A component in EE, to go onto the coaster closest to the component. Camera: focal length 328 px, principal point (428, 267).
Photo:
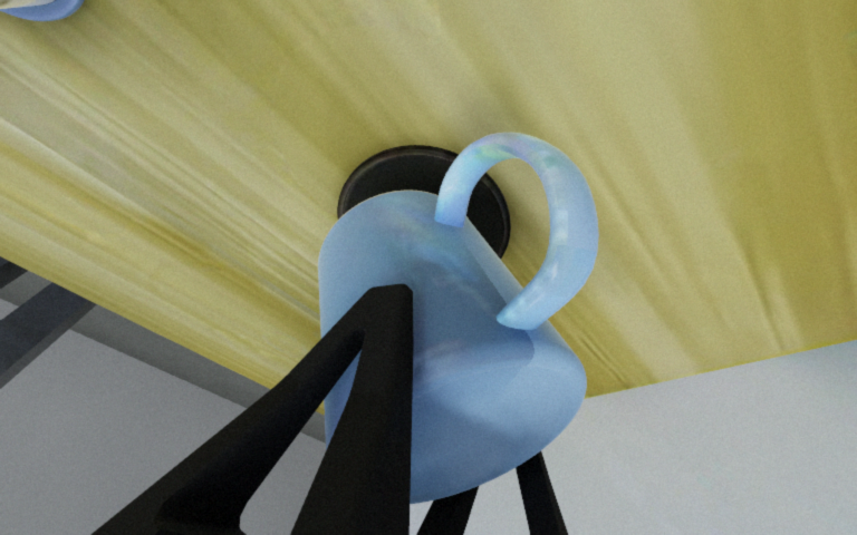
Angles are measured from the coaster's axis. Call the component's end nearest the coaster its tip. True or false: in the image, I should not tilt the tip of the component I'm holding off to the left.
True

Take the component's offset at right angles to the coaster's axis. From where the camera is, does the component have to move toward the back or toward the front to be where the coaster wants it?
back

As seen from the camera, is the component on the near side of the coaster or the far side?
near

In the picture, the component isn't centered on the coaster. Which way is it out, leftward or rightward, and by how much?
Leftward, 6.4 mm

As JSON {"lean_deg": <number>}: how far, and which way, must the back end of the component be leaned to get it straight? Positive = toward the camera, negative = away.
{"lean_deg": -12}

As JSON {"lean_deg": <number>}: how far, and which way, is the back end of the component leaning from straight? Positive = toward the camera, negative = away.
{"lean_deg": 12}
